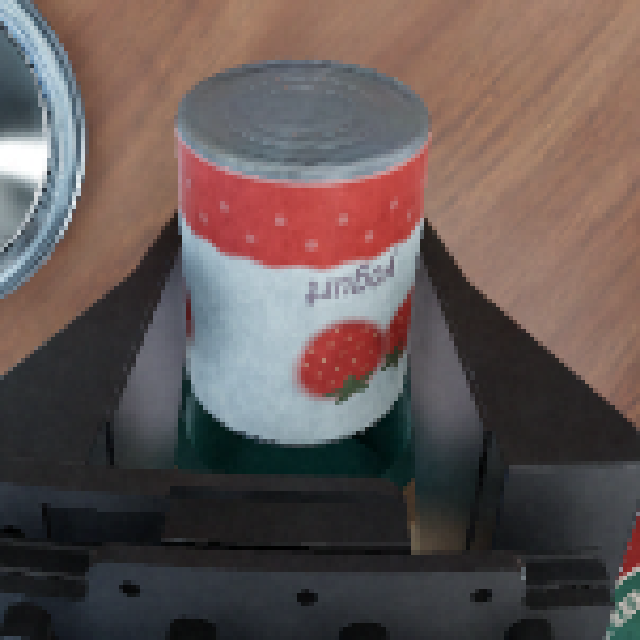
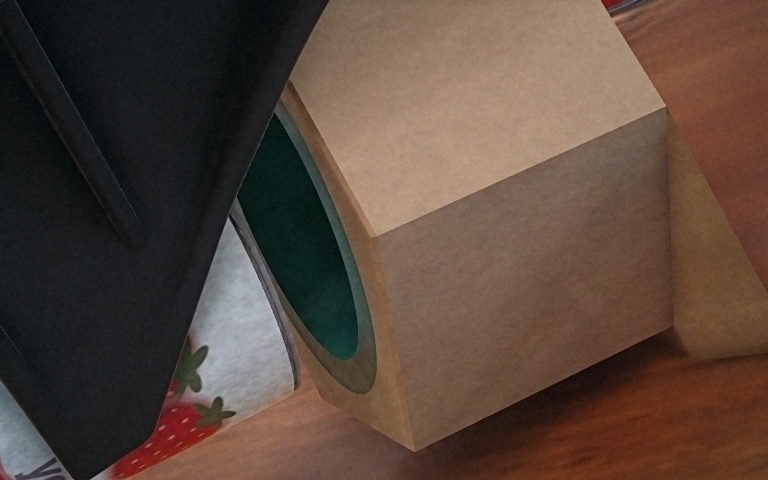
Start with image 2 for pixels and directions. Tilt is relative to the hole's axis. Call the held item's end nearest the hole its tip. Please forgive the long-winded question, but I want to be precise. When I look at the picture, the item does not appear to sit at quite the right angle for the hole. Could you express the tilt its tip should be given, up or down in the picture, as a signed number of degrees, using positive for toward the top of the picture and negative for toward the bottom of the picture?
-2°

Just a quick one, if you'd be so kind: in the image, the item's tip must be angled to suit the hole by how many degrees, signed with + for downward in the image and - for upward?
+2°

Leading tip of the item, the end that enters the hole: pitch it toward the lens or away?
Away

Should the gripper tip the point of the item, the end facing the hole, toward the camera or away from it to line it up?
Away from it

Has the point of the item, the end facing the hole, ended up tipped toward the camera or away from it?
Toward the camera

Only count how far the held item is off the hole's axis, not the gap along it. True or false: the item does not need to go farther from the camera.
True

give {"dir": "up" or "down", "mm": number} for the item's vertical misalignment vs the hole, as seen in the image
{"dir": "down", "mm": 2.9}
